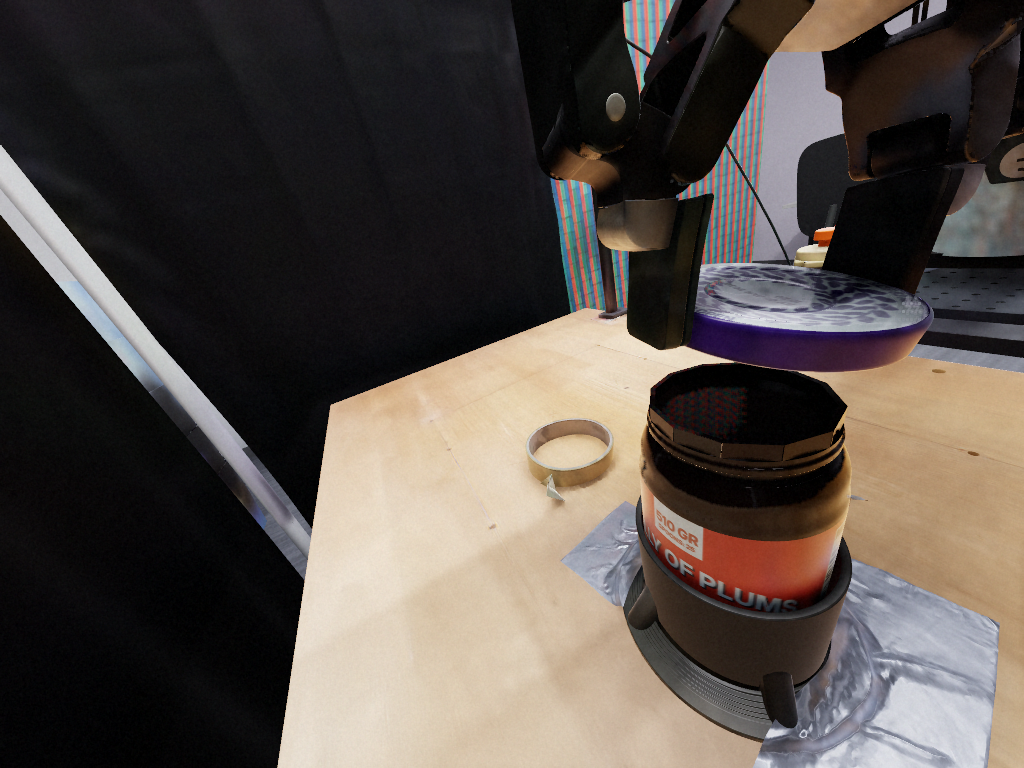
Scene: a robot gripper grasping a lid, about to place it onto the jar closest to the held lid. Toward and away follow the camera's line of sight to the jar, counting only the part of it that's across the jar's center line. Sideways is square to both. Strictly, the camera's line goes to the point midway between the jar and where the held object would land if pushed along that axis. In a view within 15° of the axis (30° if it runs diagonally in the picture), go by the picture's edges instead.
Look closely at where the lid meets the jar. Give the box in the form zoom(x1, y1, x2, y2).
zoom(530, 180, 1020, 670)
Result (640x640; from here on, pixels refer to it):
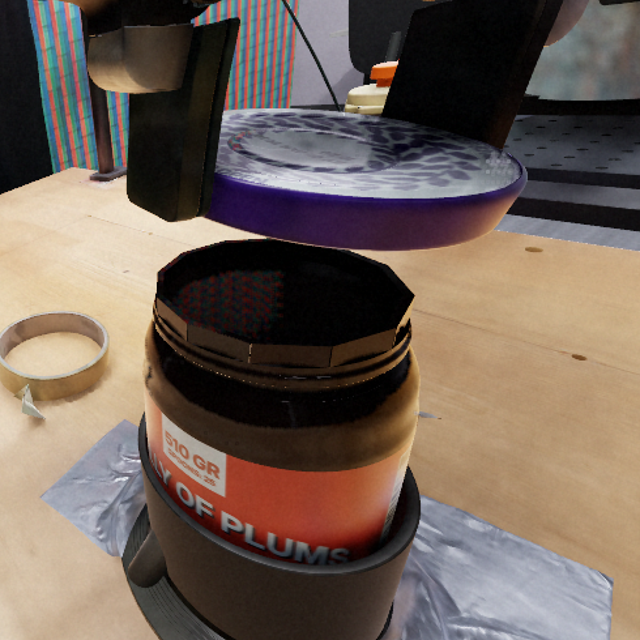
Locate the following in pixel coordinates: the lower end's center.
(294, 183)
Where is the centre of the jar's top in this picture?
(266, 282)
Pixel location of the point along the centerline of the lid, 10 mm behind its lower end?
(309, 141)
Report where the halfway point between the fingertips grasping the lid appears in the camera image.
(294, 212)
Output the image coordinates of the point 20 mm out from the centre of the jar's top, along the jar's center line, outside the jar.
(270, 217)
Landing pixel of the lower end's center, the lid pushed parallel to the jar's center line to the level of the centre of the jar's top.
(284, 294)
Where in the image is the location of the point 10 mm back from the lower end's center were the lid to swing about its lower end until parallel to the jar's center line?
(298, 142)
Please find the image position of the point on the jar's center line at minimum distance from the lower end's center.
(273, 176)
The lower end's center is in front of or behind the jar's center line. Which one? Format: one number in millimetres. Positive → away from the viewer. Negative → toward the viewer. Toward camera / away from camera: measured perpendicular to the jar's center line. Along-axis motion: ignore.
-5.9
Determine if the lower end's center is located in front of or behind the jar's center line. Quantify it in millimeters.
5.9 mm in front
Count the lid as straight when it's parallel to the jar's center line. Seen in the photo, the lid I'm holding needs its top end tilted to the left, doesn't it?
Yes
